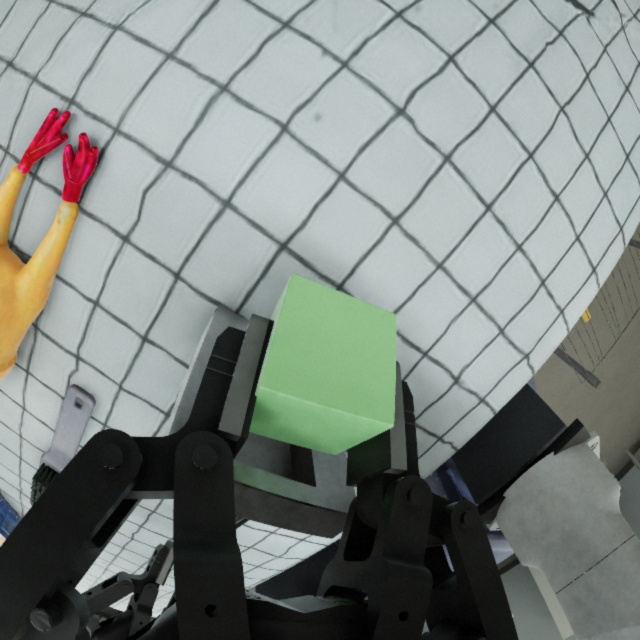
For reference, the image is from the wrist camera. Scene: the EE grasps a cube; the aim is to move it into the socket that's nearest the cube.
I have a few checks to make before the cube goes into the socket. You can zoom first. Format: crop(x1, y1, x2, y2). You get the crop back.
crop(120, 320, 420, 620)
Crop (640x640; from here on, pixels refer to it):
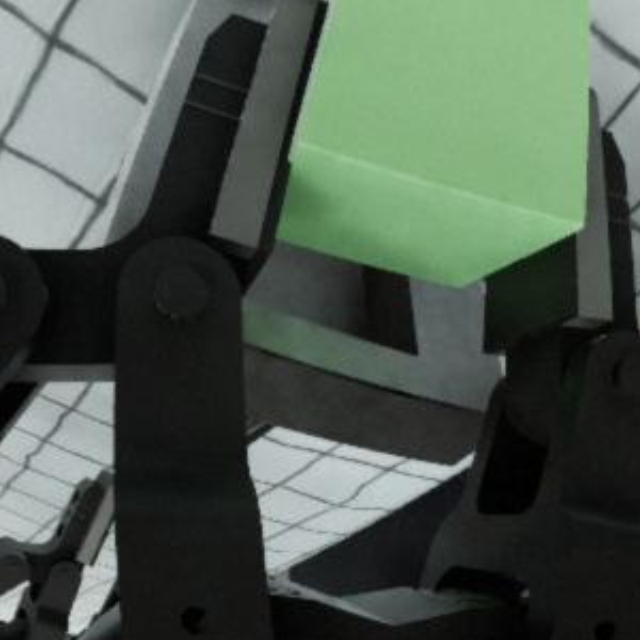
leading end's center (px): (377, 156)
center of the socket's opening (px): (317, 234)
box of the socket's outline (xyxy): [202, 123, 419, 357]
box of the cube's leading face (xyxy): [246, 30, 484, 289]
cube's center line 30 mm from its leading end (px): (452, 73)
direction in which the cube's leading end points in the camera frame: [-0.37, 0.54, 0.76]
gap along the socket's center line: 21 mm
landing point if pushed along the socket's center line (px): (316, 233)
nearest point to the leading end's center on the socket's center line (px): (379, 157)
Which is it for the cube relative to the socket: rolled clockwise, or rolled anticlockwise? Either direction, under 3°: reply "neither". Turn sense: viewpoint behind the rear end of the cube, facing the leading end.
neither
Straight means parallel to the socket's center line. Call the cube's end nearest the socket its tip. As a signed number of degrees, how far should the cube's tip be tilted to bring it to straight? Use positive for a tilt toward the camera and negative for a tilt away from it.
+32°
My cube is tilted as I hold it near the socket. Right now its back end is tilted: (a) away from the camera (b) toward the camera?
b
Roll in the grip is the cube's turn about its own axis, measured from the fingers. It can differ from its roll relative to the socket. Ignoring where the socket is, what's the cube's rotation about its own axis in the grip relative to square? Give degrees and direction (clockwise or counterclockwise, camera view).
2° clockwise
